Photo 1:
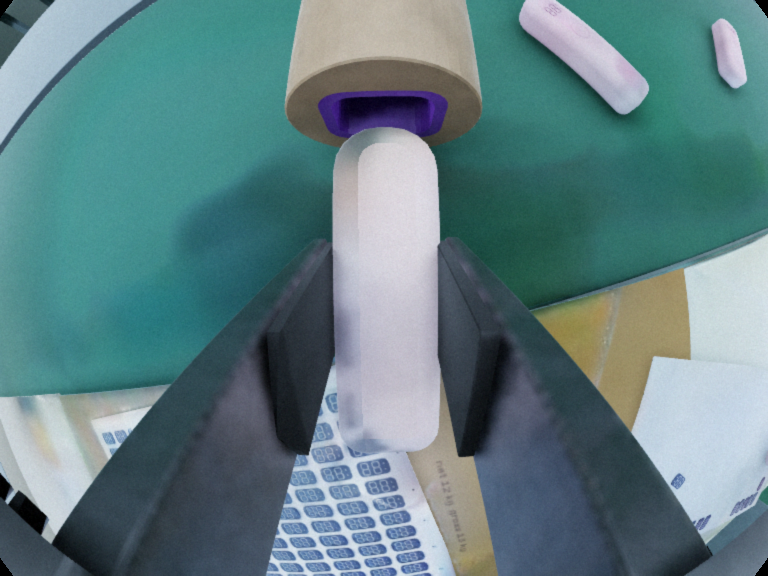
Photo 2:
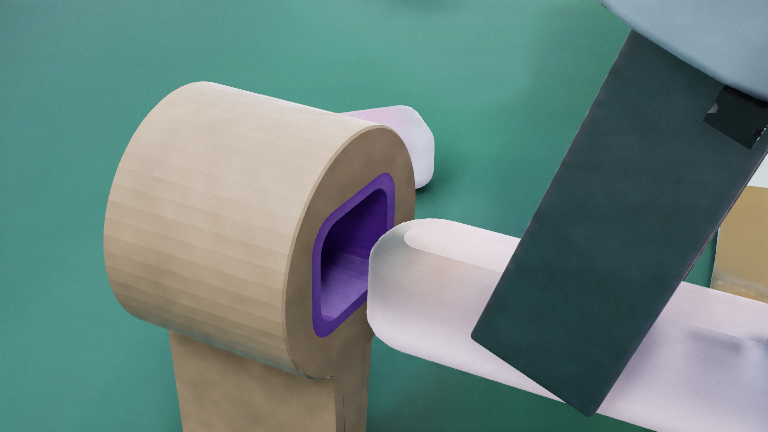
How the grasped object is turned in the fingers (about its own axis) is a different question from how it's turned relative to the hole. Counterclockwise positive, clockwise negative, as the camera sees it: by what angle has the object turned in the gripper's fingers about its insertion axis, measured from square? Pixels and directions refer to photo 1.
-4°

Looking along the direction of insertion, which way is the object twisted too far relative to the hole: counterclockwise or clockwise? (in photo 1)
clockwise

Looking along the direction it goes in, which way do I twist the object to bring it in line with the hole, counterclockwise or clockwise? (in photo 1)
Twist it 4° counterclockwise.

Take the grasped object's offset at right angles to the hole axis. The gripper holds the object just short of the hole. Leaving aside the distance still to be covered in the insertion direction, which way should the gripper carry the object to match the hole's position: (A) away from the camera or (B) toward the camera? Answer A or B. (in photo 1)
B
